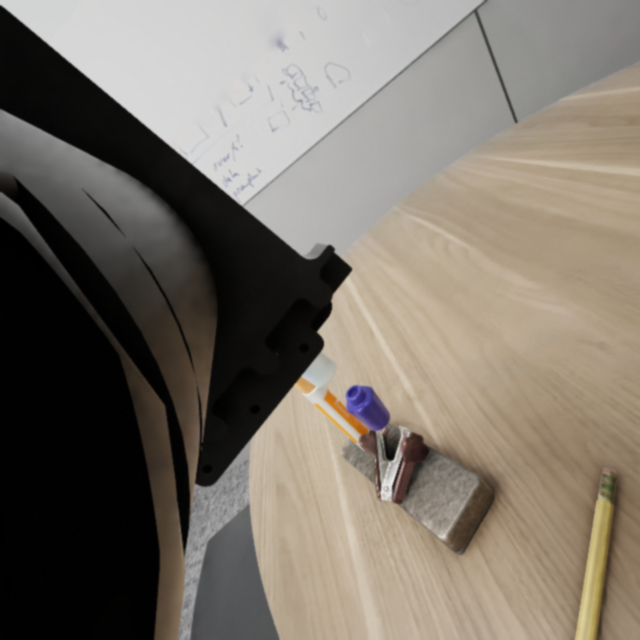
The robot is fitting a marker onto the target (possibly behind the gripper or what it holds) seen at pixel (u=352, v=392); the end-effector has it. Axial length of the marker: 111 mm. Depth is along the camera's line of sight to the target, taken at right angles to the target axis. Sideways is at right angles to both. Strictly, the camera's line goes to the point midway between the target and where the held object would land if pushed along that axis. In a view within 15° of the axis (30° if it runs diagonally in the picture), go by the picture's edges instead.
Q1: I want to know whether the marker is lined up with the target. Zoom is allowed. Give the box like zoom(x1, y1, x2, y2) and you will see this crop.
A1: zoom(280, 330, 380, 430)
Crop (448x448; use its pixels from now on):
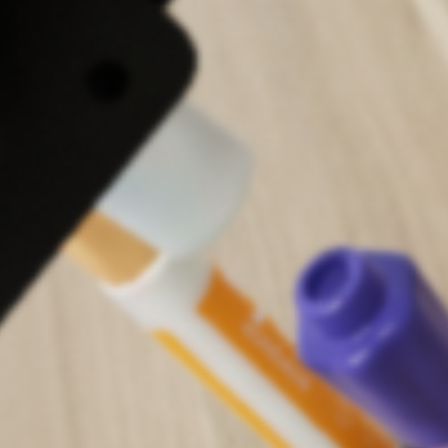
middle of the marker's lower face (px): [206, 197]
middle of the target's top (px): [326, 278]
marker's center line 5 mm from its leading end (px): [177, 177]
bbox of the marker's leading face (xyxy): [159, 137, 255, 259]
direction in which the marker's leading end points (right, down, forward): [0.73, 0.56, 0.40]
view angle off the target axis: 51.0°
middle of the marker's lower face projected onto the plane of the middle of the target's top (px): [282, 274]
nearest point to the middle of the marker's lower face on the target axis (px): [250, 199]
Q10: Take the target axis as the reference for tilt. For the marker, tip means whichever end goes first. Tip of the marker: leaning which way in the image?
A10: Right
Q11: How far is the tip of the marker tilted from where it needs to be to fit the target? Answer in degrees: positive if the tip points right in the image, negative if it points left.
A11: +9.7°
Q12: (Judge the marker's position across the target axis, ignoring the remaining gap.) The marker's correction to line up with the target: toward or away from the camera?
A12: Toward
